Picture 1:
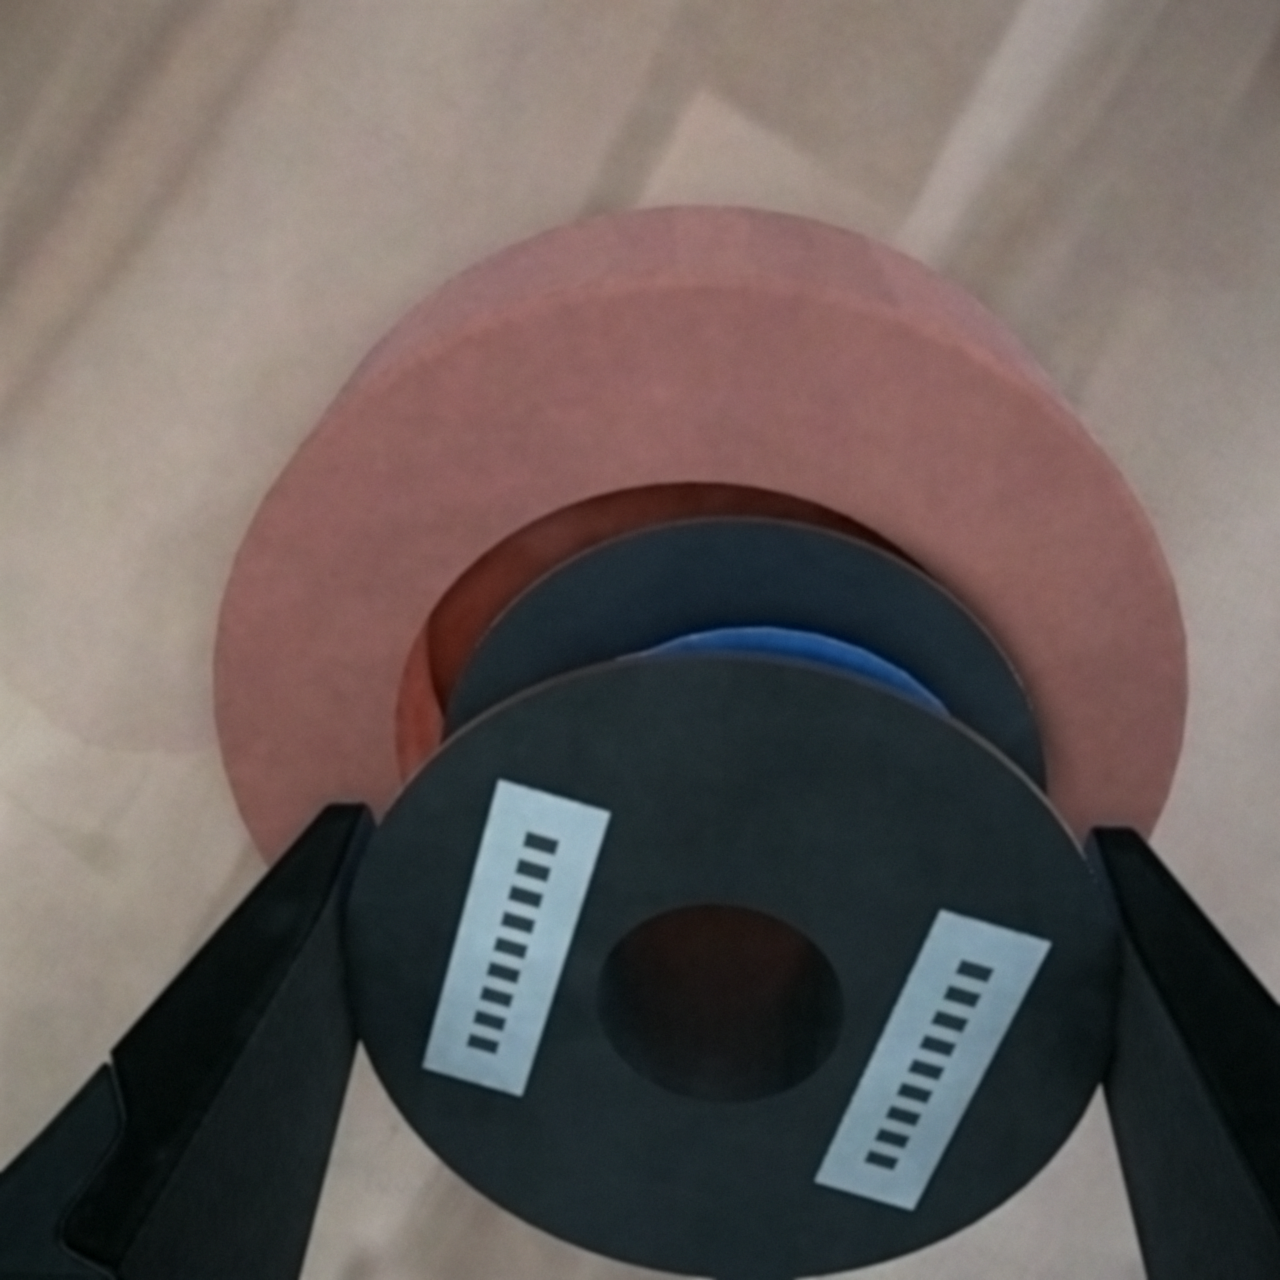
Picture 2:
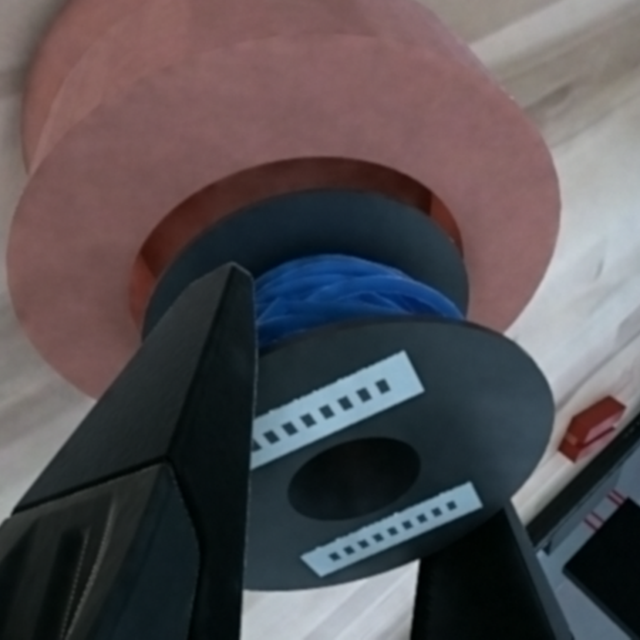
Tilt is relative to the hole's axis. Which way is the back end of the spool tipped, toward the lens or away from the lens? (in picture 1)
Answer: Toward the lens
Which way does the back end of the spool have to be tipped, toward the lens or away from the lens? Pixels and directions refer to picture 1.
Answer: Away from the lens
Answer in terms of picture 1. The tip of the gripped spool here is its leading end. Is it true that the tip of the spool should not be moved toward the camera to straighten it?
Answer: No
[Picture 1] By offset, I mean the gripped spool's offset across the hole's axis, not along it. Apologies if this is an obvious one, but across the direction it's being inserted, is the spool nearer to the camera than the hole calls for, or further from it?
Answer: further
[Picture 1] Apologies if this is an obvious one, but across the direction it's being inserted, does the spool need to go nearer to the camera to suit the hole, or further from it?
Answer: nearer
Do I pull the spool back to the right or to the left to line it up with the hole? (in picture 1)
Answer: left
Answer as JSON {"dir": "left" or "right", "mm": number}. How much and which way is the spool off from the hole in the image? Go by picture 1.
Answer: {"dir": "right", "mm": 4.9}
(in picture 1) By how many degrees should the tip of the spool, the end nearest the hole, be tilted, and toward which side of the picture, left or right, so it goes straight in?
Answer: 4° to the left
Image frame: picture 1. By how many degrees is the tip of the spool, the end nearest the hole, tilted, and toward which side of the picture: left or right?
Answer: 4° to the right
